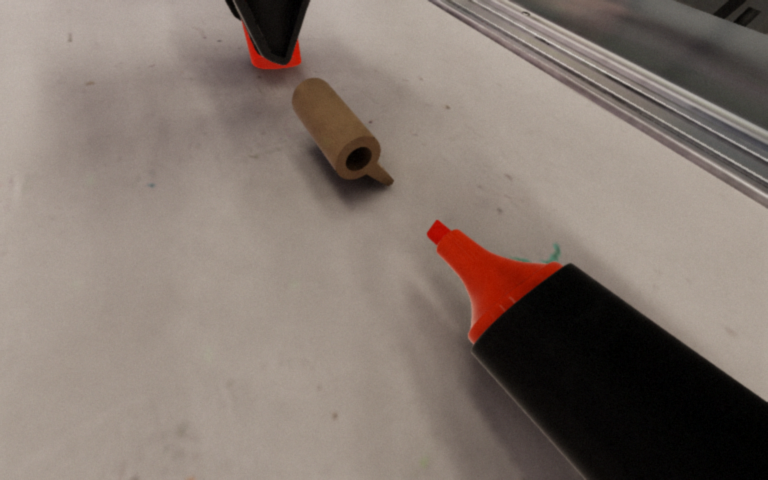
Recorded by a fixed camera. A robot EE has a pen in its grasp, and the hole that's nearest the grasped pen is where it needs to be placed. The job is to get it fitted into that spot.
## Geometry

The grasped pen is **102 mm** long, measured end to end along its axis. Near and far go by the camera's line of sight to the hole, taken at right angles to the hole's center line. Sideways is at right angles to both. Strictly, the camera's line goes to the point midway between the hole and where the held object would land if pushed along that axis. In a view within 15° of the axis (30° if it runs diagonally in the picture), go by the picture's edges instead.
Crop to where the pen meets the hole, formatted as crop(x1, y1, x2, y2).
crop(290, 90, 540, 340)
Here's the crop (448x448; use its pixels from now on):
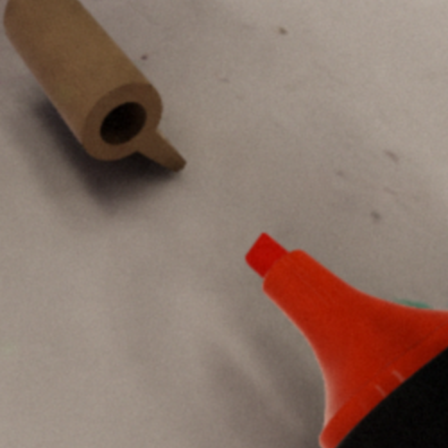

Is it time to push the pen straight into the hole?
No. Tilt the pen's rear end 8 deg left and 11 deg farther from the camera, pivoting on its leading end. Move the pen 4.0 mm left. Then push it straight in.
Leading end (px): [251, 243]
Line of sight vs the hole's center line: 49 deg
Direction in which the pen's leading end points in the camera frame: [-0.54, -0.60, 0.58]
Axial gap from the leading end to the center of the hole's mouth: 32.5 mm
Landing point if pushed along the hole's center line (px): [140, 109]
